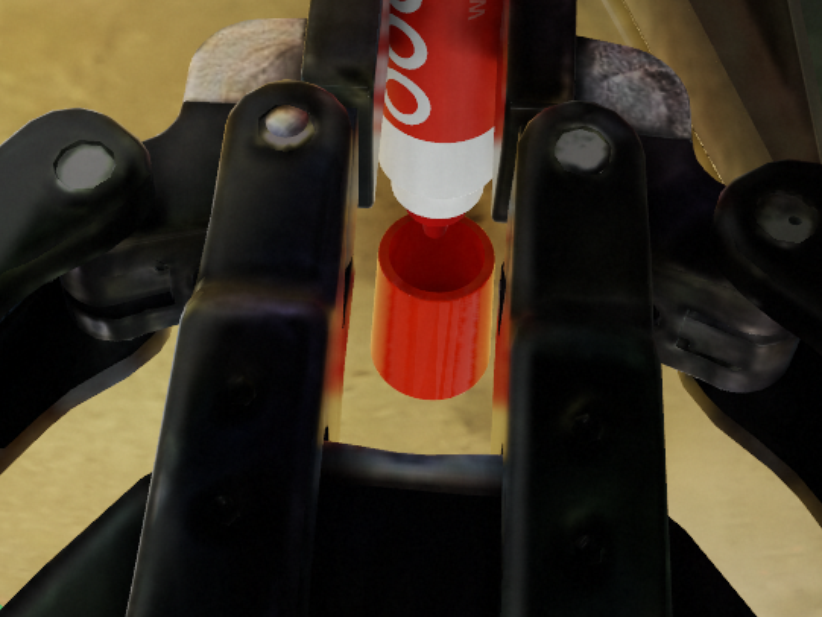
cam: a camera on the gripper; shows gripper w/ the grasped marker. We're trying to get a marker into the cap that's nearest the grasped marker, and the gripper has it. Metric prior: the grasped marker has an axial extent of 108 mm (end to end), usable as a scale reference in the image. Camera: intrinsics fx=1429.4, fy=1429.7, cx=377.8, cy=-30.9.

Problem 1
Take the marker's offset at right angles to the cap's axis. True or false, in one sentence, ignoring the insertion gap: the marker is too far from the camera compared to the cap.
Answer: True, it is too far from the camera.
